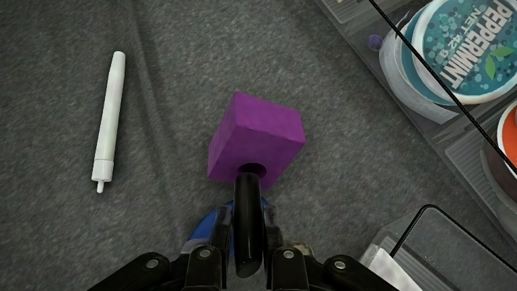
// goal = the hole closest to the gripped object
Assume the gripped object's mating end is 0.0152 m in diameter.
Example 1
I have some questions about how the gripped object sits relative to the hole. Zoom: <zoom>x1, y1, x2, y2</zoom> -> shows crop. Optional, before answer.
<zoom>160, 111, 340, 291</zoom>
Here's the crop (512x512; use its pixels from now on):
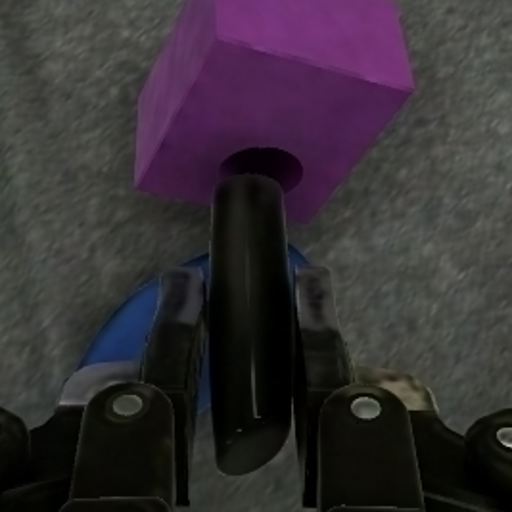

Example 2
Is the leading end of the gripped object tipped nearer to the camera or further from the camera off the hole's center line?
Nearer

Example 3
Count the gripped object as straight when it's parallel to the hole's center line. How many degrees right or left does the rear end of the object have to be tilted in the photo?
2° right.

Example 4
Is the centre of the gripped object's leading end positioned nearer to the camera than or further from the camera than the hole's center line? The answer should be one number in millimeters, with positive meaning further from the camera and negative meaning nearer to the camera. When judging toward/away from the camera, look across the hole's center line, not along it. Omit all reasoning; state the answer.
-2.4

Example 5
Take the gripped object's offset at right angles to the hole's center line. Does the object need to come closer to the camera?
No.

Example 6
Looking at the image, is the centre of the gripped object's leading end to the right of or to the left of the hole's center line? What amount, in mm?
Left, 2.8 mm

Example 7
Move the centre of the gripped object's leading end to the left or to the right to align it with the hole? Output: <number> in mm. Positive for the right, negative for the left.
+2.8
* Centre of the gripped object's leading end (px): (247, 191)
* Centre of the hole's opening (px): (260, 174)
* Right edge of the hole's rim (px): (303, 171)
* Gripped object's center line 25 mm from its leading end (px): (249, 306)
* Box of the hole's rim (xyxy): [217, 147, 302, 199]
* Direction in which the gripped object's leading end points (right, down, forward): [-0.03, -0.80, 0.60]
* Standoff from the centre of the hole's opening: 6.1 mm
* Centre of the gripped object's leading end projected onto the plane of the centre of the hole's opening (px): (246, 167)
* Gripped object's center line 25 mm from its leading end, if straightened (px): (253, 300)
